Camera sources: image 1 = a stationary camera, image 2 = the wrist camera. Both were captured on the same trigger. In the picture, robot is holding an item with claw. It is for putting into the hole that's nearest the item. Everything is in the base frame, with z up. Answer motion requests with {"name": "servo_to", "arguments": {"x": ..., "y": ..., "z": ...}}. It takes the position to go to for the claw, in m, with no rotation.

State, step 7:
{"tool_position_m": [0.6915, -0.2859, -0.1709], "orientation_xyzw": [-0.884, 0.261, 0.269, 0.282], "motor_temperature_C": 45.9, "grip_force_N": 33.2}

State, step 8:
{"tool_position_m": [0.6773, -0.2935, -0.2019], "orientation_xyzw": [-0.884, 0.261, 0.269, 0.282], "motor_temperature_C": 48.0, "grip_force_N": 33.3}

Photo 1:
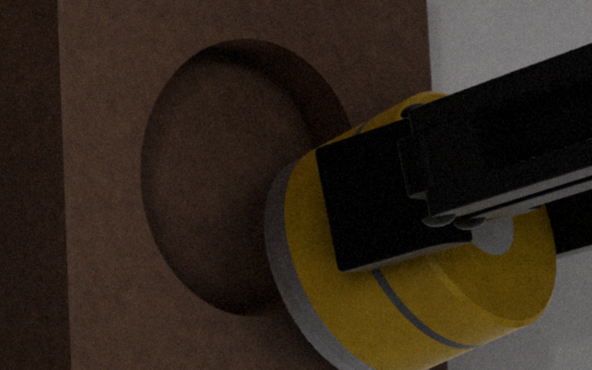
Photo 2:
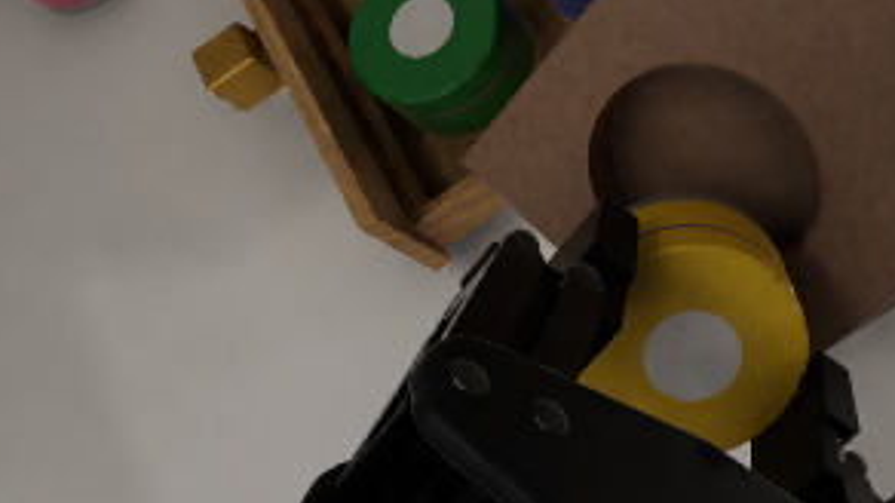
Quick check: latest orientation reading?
[-0.884, 0.261, 0.269, 0.282]
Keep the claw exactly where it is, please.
{"name": "servo_to", "arguments": {"x": 0.6773, "y": -0.2935, "z": -0.2019}}
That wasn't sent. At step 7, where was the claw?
[0.6915, -0.2859, -0.1709]
